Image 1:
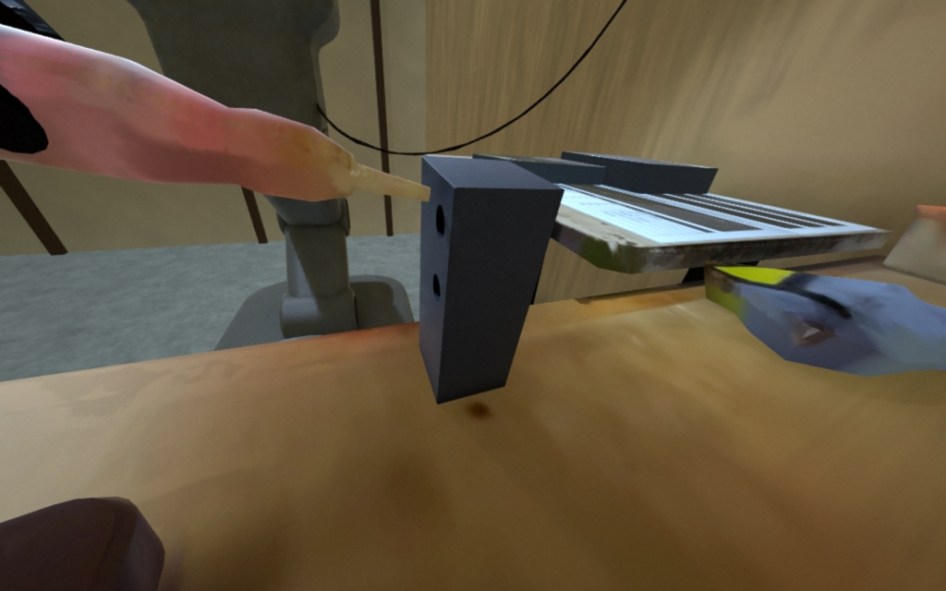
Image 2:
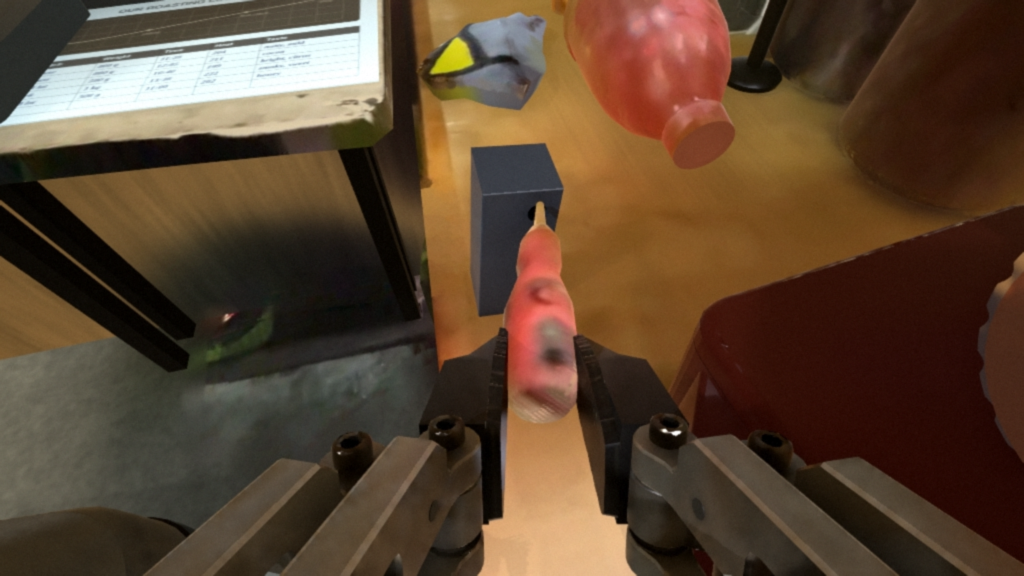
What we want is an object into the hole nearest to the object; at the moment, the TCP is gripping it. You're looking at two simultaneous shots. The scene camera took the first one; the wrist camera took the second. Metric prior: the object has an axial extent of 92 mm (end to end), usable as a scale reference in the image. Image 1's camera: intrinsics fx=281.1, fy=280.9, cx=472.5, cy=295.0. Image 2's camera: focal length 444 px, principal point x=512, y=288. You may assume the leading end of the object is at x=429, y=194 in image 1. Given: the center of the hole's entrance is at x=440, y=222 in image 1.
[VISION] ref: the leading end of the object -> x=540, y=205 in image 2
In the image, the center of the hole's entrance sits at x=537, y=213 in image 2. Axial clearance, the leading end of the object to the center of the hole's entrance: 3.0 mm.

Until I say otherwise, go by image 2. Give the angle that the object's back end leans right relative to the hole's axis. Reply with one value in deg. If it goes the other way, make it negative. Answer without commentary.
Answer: -10
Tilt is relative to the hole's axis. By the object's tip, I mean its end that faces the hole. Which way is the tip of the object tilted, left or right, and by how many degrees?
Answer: Right, 10 degrees
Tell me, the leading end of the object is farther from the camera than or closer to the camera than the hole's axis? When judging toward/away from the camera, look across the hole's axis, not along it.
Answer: closer
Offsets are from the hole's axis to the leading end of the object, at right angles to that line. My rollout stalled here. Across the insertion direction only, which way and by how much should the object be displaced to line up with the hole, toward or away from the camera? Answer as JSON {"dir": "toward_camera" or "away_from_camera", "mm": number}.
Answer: {"dir": "away_from_camera", "mm": 7}
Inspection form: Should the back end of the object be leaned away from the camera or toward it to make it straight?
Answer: The back end should be leaned 12° away from the camera.
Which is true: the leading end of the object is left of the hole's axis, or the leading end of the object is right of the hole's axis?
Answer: right
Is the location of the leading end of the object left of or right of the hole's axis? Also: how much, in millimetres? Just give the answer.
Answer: right, 2 mm
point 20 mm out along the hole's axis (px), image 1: x=363, y=224
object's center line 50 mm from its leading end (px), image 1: x=199, y=145
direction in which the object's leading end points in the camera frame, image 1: [0.96, 0.12, 0.25]
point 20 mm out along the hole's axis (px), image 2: x=549, y=248
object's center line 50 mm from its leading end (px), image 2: x=542, y=293
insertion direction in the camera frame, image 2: [-0.20, -0.78, 0.59]
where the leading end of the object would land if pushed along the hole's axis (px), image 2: x=538, y=200
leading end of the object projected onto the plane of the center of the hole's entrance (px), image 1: x=440, y=194
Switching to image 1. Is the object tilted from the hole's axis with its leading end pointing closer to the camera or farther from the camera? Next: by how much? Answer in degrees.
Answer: closer, 11°
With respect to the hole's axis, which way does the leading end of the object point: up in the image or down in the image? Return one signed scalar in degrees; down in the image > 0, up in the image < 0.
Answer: +12
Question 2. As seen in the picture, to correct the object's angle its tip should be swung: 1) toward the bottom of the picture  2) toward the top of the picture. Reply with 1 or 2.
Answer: 2
